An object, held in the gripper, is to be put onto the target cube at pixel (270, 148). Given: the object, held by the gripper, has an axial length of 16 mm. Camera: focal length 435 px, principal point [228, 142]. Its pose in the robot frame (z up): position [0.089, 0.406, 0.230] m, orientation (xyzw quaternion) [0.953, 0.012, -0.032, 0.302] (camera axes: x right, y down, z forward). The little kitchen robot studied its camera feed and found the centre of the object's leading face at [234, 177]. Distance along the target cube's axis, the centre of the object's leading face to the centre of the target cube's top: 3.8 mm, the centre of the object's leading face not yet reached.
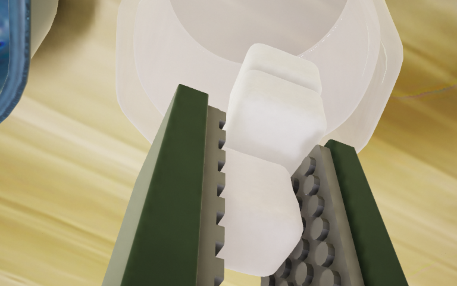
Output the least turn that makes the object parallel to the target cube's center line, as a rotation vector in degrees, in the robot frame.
[1, -7, 0]
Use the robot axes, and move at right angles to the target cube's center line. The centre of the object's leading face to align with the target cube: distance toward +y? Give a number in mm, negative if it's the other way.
4
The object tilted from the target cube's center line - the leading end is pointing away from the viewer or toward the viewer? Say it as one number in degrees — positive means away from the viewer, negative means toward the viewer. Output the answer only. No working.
1
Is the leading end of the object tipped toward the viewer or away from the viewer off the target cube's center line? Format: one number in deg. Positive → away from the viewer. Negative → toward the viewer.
1
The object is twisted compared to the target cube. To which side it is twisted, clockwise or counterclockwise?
Clockwise
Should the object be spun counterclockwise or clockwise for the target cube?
Counterclockwise
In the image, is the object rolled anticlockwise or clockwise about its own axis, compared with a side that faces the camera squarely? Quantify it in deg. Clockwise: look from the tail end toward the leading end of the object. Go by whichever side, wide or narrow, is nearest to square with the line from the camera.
Clockwise, 29 degrees
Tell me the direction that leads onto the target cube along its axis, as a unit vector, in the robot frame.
[0.00, 0.00, -1.00]
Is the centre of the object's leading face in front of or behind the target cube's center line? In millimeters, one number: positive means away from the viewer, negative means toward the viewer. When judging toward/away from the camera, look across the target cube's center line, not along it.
4
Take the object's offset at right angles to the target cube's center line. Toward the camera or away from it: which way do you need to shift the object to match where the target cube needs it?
Toward
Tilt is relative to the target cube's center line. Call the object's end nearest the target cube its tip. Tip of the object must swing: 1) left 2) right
2
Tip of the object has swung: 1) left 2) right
1
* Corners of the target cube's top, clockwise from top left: [247, 98], [329, 129], [291, 191], [216, 166]
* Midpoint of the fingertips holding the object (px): [241, 181]
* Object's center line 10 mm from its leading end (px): [239, 217]
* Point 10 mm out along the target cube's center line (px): [271, 185]
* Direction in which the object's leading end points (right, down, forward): [-0.06, -0.55, 0.83]
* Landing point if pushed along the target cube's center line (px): [236, 163]
